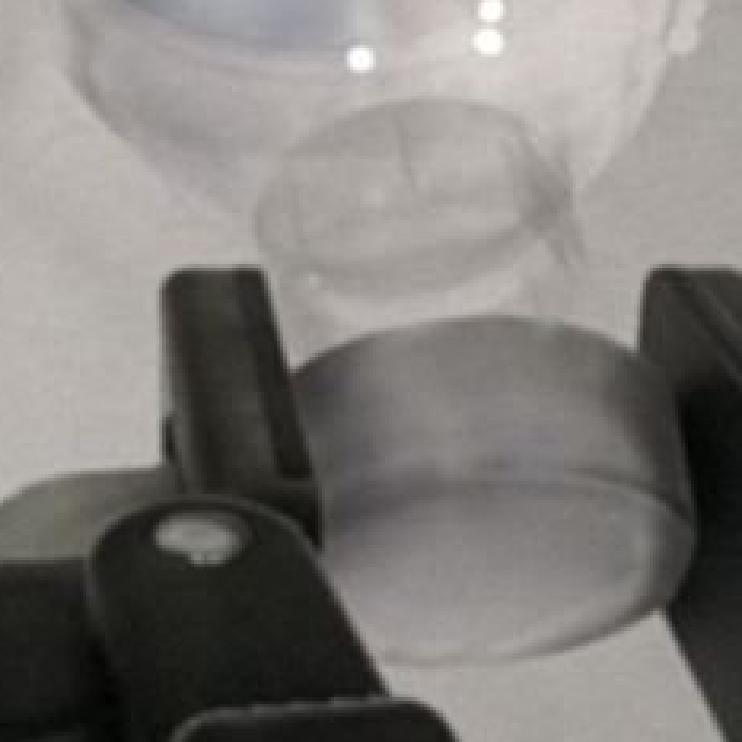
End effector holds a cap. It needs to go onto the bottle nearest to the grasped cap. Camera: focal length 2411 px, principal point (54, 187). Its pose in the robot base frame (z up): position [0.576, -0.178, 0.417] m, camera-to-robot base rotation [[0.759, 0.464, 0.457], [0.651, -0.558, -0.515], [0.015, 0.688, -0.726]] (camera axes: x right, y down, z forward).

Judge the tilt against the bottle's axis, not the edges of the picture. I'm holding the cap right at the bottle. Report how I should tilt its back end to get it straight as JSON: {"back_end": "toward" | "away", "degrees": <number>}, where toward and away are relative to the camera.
{"back_end": "toward", "degrees": 11}

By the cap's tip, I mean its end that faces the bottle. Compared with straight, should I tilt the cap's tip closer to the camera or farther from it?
Farther from the camera.

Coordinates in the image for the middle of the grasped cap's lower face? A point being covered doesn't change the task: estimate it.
(455, 423)

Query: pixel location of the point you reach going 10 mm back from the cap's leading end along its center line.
(472, 554)

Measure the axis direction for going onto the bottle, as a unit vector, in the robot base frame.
[0.00, 0.00, -1.00]

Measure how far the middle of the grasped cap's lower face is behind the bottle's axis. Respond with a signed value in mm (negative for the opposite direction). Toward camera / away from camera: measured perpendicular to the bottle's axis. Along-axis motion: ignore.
-4

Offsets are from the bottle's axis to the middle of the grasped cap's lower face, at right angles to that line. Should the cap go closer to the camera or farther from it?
Farther

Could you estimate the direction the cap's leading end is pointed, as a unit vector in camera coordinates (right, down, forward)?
[-0.02, -0.81, 0.58]

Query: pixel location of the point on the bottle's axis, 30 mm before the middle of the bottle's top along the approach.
(485, 627)

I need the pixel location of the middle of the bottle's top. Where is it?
(427, 300)

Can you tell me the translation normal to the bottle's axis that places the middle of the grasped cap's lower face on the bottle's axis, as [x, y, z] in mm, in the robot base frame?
[3.4, -3.0, 0.0]

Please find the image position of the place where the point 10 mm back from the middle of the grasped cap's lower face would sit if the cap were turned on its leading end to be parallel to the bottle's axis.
(476, 538)

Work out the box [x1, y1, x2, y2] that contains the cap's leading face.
[243, 308, 674, 524]

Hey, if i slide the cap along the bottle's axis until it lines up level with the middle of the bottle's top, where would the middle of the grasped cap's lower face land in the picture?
(426, 258)

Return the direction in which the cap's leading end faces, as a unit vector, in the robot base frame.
[-0.12, 0.14, -0.98]

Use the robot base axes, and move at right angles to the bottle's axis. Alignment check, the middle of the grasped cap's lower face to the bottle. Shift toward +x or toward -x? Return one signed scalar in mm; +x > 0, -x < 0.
3

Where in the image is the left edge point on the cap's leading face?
(243, 449)

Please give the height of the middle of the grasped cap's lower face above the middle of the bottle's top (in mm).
16 mm
